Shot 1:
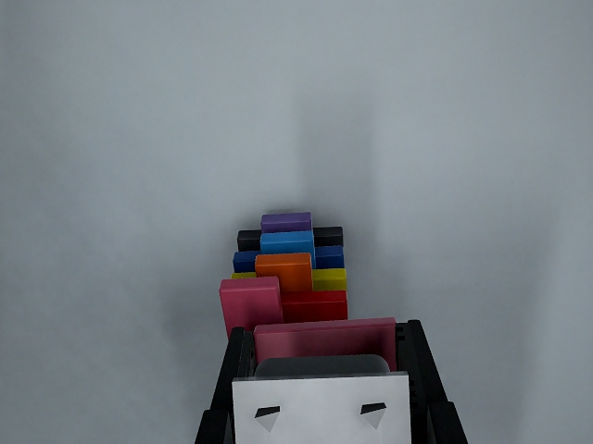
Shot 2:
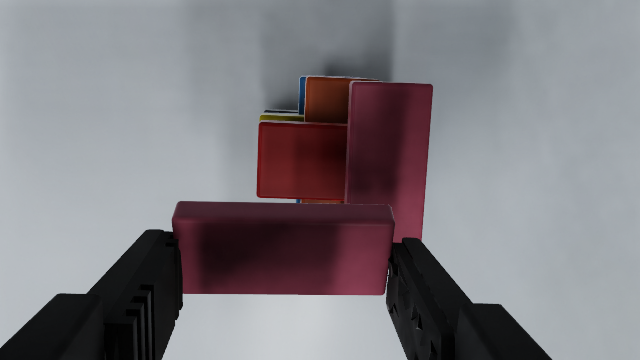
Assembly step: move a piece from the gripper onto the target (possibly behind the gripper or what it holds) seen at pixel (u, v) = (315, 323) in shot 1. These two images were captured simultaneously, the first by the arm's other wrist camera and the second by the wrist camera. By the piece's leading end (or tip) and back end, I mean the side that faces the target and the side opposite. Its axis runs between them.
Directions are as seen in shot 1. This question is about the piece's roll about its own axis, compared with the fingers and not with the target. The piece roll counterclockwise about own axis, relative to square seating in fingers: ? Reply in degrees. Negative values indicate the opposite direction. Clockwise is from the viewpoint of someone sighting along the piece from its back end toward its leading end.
1

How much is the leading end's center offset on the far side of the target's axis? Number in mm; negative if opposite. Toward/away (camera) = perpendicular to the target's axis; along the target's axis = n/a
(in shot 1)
-11.7

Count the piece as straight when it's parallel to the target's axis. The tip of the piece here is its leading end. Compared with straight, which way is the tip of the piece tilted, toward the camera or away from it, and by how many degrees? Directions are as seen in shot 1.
Away from the camera, 19°

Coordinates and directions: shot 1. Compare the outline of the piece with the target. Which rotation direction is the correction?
Clockwise

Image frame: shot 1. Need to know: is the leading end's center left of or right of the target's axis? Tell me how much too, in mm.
right, 3.6 mm

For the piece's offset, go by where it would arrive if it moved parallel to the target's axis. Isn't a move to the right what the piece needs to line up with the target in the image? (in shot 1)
No

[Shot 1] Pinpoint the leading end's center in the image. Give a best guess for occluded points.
[327, 350]

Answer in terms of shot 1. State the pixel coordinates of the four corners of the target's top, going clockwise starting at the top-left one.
[281, 302], [348, 300], [349, 344], [285, 346]

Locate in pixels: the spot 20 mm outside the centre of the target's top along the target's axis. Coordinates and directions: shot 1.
[315, 363]

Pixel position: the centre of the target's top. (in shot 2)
[301, 162]

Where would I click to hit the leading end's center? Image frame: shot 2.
[284, 239]

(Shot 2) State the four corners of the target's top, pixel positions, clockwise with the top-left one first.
[257, 121], [349, 125], [344, 202], [254, 199]

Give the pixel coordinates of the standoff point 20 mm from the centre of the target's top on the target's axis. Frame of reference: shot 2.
[305, 179]

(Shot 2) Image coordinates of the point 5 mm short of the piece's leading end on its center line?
[284, 254]

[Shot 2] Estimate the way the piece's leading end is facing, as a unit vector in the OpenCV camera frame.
[-0.04, -0.53, 0.85]

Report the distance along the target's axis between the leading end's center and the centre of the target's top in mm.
26.8 mm

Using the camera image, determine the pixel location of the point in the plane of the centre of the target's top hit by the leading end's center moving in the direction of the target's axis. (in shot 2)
[284, 206]

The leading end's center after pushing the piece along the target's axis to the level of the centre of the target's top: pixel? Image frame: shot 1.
[326, 297]
